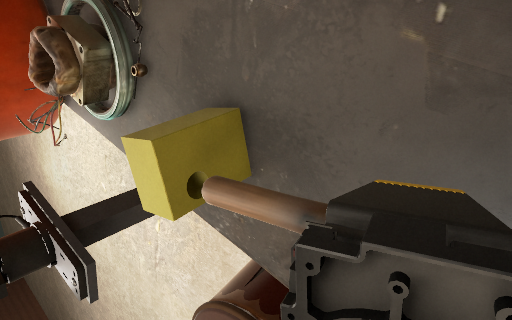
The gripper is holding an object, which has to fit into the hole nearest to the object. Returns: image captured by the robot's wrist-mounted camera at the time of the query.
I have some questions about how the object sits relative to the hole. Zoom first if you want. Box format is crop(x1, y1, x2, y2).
crop(150, 120, 290, 260)
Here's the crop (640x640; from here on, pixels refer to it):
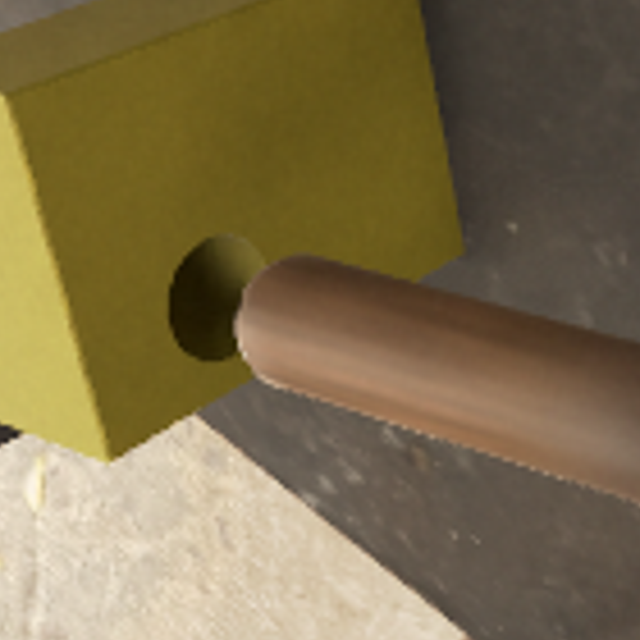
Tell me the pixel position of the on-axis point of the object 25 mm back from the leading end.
(385, 346)
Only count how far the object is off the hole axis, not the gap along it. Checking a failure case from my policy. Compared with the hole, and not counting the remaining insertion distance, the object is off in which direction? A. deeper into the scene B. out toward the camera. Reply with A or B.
B
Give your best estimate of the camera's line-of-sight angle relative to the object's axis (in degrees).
47
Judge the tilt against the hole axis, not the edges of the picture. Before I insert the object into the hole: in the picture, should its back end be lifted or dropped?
Lifted
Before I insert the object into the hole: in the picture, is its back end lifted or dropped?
Dropped
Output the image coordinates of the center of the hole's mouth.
(220, 298)
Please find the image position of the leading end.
(272, 313)
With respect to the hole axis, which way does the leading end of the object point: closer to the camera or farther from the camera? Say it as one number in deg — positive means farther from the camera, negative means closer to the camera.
-5
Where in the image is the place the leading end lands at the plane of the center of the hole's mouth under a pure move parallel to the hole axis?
(196, 294)
